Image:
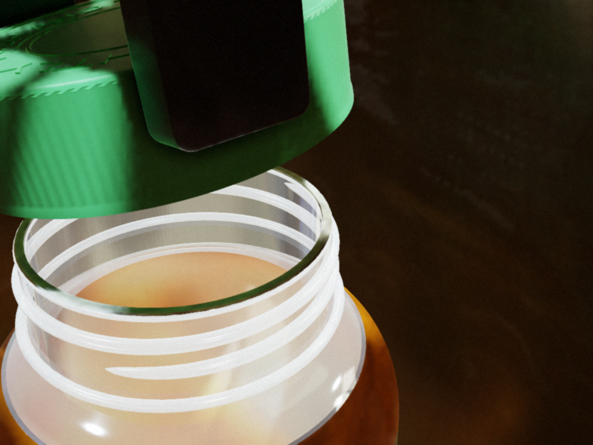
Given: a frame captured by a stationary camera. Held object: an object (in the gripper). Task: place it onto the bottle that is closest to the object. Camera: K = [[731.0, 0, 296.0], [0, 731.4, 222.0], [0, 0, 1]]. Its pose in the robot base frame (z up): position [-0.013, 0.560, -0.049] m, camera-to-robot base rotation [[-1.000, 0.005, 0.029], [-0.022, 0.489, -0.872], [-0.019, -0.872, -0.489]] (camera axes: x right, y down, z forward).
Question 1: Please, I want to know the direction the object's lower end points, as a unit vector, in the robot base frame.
[-0.16, 0.02, -0.99]
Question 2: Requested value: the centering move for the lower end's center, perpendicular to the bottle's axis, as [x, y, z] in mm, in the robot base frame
[-0.4, -0.7, 0.0]
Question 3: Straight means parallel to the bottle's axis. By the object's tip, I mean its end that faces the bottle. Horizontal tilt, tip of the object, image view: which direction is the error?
Right
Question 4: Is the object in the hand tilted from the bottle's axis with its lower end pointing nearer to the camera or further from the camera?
Nearer
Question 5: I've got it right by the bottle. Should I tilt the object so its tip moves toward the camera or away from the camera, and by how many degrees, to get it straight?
Tip away from the camera, 3°
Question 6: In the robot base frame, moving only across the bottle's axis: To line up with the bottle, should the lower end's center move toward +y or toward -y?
-y
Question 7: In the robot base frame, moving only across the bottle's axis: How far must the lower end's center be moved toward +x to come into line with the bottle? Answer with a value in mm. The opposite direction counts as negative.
-0.4
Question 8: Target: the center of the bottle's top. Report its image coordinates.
x=177, y=217
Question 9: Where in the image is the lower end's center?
x=164, y=125
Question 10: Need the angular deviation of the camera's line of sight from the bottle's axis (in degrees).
62 degrees
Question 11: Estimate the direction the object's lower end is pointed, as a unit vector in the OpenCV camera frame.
[0.18, 0.87, 0.46]
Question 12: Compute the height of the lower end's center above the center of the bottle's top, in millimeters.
19.1 mm
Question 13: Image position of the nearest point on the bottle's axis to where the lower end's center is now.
x=167, y=124
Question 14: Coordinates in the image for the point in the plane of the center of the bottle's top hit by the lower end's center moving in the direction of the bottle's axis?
x=175, y=218
